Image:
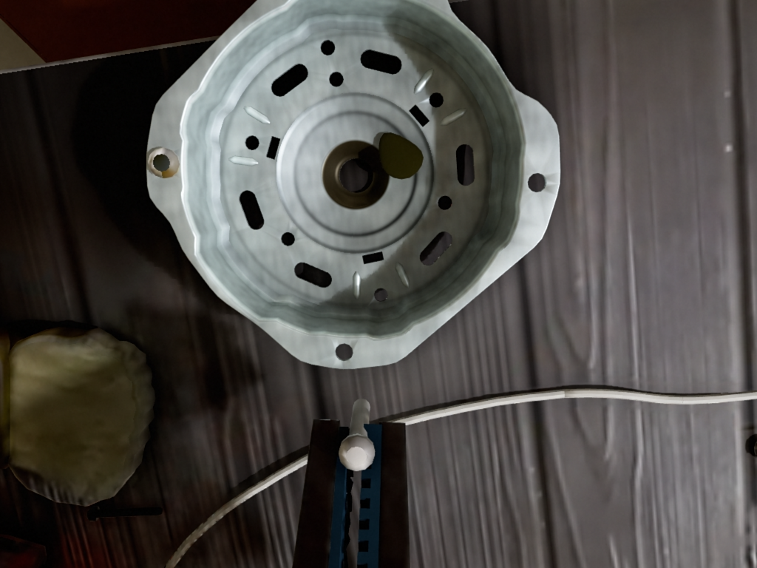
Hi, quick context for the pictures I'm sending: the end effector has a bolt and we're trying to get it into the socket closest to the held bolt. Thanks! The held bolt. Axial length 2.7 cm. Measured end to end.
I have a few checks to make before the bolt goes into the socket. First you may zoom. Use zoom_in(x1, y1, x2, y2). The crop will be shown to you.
zoom_in(300, 330, 450, 480)
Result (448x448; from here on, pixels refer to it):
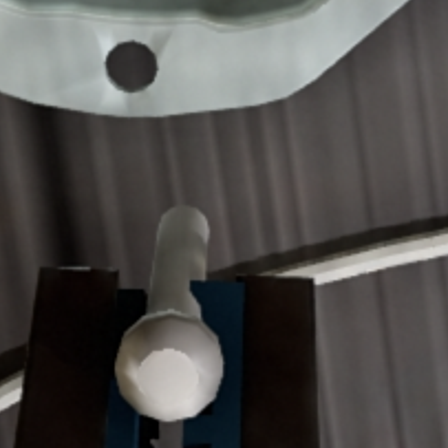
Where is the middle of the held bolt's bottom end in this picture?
[183, 226]
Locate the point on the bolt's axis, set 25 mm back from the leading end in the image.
[169, 361]
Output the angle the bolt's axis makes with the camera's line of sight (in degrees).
21 deg
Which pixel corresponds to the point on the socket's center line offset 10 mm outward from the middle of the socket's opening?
[123, 101]
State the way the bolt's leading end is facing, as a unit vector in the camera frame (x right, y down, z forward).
[0.01, -0.16, 0.99]
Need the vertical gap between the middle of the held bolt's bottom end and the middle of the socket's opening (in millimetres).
9 mm
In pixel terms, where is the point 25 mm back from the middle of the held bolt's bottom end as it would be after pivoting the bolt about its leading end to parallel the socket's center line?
[173, 363]
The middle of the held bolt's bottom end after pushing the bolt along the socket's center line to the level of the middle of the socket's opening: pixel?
[186, 188]
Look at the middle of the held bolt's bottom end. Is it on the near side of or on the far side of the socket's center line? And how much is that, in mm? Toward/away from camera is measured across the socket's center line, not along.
far side, 10 mm
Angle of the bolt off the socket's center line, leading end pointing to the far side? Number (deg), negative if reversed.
0
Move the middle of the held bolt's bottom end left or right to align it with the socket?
left
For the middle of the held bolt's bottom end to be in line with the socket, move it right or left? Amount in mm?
left, 6 mm
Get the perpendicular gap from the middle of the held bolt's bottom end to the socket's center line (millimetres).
12 mm
